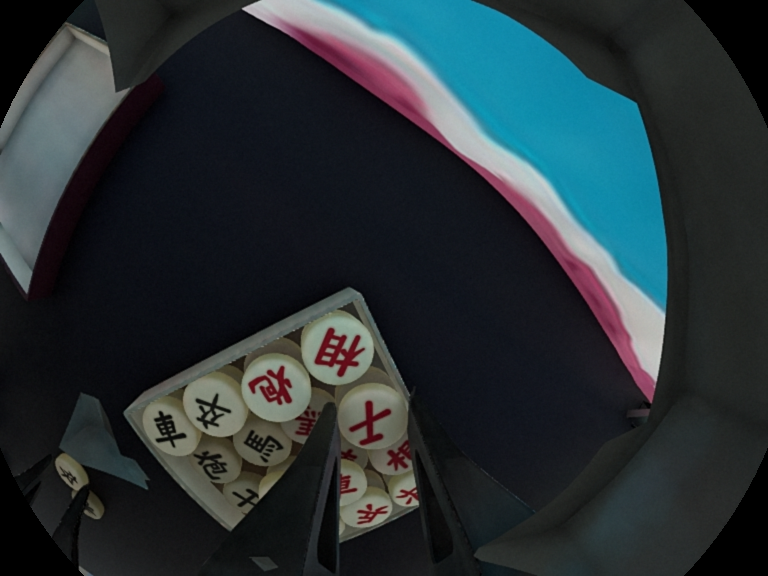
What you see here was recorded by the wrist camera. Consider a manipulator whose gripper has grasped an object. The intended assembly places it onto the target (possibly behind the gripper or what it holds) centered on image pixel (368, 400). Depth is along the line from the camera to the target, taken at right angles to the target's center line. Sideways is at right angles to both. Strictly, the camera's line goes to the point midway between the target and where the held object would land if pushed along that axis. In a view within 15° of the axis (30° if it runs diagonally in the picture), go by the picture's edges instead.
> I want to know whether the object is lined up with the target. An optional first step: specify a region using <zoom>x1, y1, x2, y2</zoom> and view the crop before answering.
<zoom>310, 380, 430, 500</zoom>
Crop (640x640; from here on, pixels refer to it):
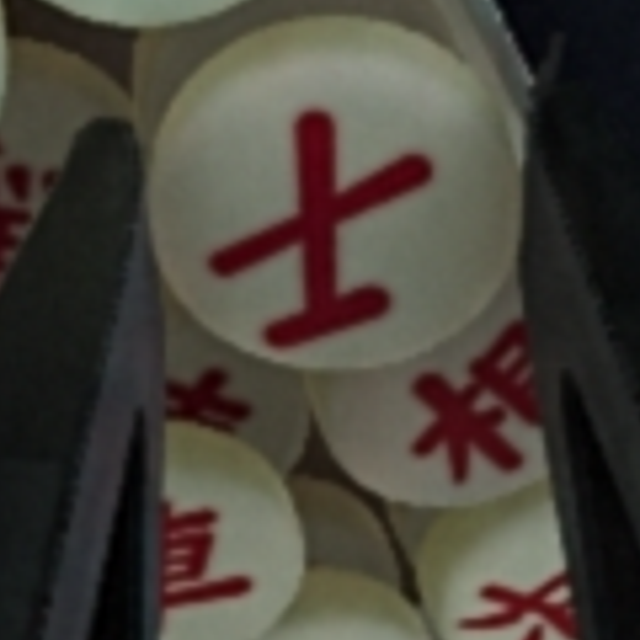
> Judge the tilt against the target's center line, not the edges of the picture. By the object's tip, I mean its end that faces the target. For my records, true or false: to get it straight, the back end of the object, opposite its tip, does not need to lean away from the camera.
False
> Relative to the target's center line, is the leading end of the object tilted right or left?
Right
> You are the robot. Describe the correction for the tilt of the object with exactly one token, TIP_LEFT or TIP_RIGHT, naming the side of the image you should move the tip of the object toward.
TIP_LEFT
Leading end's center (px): [333, 169]
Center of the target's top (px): [310, 110]
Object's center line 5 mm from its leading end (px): [335, 200]
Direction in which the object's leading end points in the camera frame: [-0.06, -0.04, 1.00]
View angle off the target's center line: 31°
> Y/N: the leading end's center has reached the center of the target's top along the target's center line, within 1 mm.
No
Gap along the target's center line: 0.87 cm
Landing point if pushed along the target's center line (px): [306, 117]
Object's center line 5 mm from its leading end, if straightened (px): [350, 202]
